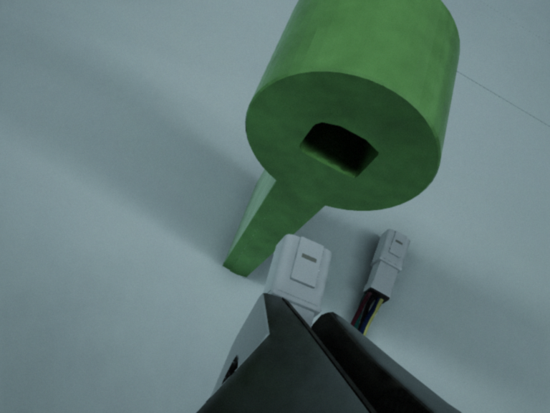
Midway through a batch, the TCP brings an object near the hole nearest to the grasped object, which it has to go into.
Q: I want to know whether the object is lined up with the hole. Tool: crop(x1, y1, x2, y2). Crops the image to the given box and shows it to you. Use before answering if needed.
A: crop(160, 100, 460, 400)
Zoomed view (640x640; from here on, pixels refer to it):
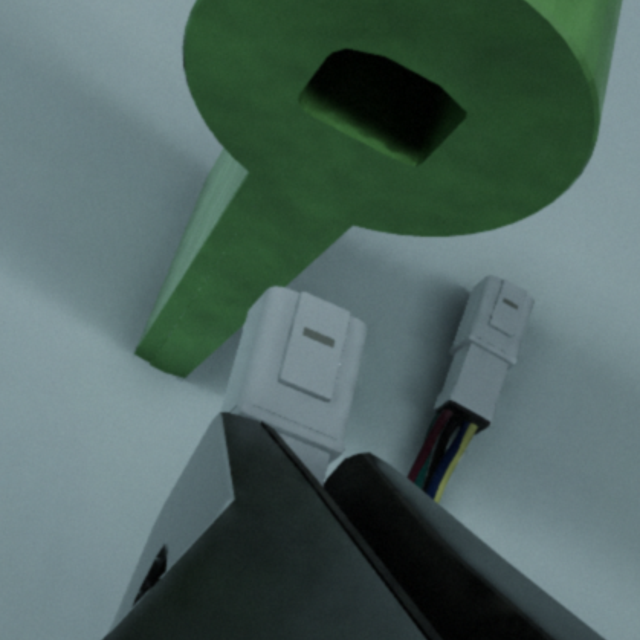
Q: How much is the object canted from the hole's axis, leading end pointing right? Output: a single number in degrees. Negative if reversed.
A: -1
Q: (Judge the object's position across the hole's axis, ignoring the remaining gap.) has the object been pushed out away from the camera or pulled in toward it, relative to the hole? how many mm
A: pushed out away from the camera, 2 mm
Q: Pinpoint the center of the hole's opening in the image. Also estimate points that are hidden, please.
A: (381, 105)
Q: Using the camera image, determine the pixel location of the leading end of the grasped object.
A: (309, 317)
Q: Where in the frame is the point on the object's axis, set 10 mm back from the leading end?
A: (283, 403)
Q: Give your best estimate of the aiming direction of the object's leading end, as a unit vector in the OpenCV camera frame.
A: [0.27, -0.77, 0.57]
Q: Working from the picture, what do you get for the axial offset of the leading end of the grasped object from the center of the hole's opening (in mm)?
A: 27 mm
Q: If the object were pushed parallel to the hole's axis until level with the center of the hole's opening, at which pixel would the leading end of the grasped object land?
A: (374, 116)
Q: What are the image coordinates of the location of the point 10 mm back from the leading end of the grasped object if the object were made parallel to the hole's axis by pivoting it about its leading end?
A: (282, 403)
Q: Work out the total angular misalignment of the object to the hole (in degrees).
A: 1 degree
